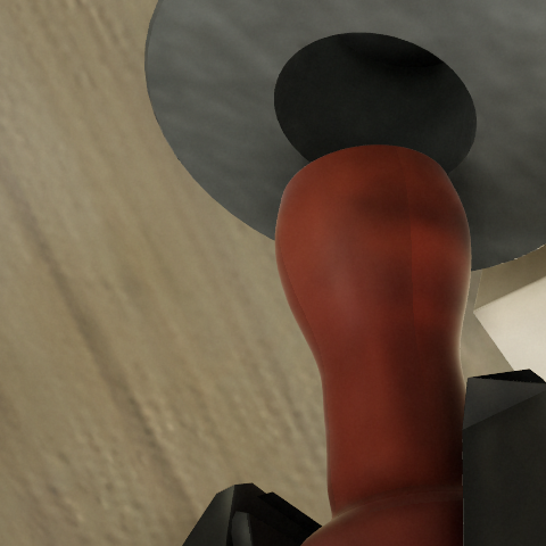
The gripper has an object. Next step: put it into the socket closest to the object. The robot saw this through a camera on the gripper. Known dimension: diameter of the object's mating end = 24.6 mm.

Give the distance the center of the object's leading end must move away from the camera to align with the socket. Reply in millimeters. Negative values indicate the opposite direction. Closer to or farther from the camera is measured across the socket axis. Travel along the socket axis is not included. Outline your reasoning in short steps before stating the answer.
Leading end at (365, 196), socket at (373, 114)
Gap along the axis ≈ 5.7 mm
Pushed straight in, it lands at (373, 165)
Its miss has a component of 49.1 px away from the camera
Scale that way ≈ 5.43 px/mm
Offset = 49.1 / 5.43 = 9.0 mm
Answer: -9.0
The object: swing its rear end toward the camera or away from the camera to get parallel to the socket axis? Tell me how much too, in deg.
Toward, 5°
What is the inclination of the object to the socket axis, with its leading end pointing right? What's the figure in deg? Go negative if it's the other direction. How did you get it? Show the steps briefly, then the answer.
Leading end at (365, 196)
30 mm back along its center line: (398, 423)
If it were straight, that would be at (316, 400)
The difference has a component of 86.2 px right
At about 9.3 px/mm, that's 86.2 / 9.3 = 9.3 mm
Its rear end leans asin(9.3 / 30) = 18° that way, so its leading end points left
Answer: -18
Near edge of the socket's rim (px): (392, 36)
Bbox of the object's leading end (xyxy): [279, 140, 451, 246]
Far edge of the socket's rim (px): (356, 184)
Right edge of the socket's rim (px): (474, 140)
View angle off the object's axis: 55°
